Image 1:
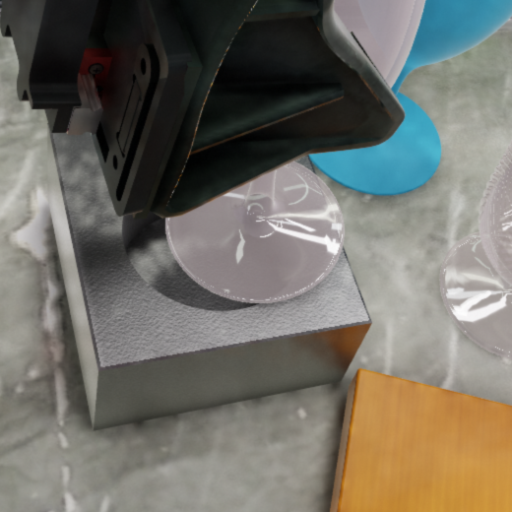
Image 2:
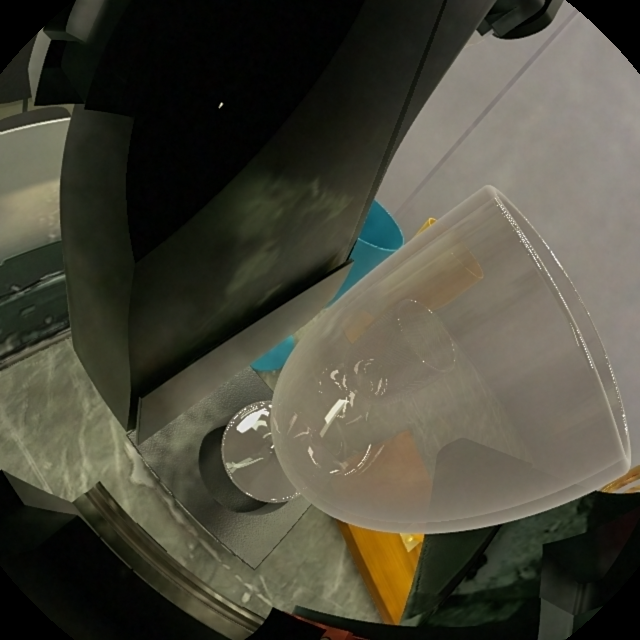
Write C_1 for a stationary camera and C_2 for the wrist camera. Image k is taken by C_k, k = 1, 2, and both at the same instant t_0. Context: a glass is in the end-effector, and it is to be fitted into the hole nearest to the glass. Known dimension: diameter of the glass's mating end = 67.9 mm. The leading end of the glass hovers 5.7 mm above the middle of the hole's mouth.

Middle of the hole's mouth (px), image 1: (215,232)
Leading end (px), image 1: (255,226)
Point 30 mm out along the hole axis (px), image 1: (226,184)
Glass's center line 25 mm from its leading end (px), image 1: (261,188)
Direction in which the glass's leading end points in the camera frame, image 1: [-0.17, 0.54, 0.82]
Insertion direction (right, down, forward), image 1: [-0.24, 0.57, 0.78]
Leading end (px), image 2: (273,451)
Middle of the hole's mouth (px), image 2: (252,462)
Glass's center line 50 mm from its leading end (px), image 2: (306,442)
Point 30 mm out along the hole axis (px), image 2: (268,456)
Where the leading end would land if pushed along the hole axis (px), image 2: (270,452)
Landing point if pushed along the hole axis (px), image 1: (253,234)
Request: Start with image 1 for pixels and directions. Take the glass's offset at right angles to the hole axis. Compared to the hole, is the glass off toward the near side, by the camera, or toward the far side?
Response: Toward the far side, 3 mm.
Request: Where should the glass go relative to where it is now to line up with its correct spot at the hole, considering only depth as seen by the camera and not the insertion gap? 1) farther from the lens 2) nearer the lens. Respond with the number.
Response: 2
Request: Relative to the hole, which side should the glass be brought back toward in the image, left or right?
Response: Left
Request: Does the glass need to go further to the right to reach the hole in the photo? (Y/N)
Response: N
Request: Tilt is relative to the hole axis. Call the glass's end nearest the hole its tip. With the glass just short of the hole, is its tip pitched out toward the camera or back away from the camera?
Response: Back away from the camera
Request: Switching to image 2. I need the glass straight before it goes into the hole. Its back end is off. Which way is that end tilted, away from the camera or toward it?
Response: Toward the camera.
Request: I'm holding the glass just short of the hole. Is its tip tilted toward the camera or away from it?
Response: Away from the camera.
